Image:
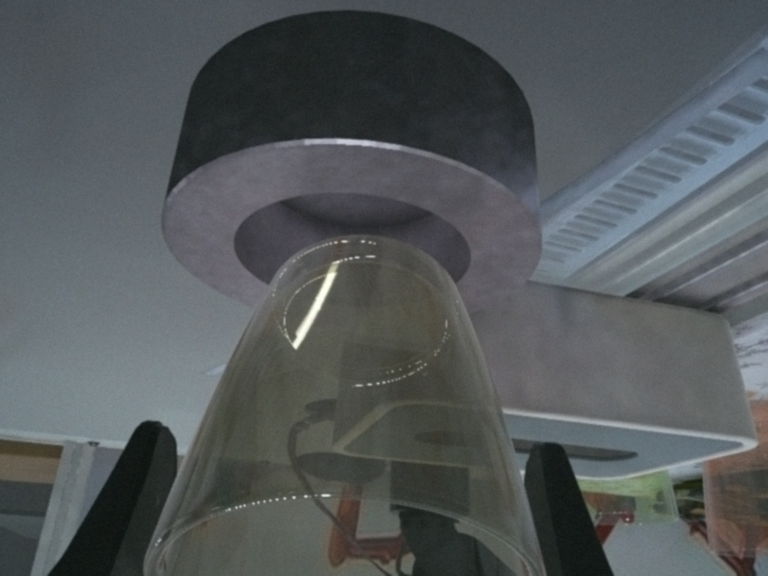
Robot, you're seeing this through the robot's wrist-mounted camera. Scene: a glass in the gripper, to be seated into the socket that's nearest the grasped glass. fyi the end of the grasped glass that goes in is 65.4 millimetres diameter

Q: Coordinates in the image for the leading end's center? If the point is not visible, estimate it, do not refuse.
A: (364, 311)

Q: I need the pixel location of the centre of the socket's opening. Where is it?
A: (352, 259)

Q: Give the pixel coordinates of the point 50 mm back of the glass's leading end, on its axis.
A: (353, 464)

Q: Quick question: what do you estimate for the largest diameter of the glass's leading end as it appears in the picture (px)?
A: 194 px

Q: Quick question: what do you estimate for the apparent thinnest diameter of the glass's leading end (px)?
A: 142 px

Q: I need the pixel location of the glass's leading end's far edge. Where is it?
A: (358, 375)

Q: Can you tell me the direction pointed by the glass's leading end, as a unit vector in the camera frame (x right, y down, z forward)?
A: [0.02, -0.65, 0.76]

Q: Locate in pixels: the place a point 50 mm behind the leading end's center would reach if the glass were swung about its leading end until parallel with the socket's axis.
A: (352, 496)

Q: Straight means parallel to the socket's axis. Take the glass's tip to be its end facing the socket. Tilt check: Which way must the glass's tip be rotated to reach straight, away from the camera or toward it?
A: The tip must be rotated 24° toward the camera.

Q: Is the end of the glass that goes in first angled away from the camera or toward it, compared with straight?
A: away

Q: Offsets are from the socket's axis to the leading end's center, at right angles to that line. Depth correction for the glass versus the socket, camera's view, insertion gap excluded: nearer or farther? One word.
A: farther

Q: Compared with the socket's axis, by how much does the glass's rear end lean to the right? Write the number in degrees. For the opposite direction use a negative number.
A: -1

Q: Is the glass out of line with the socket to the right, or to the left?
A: right

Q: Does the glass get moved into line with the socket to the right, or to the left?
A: left

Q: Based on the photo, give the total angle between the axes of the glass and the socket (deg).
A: 24°
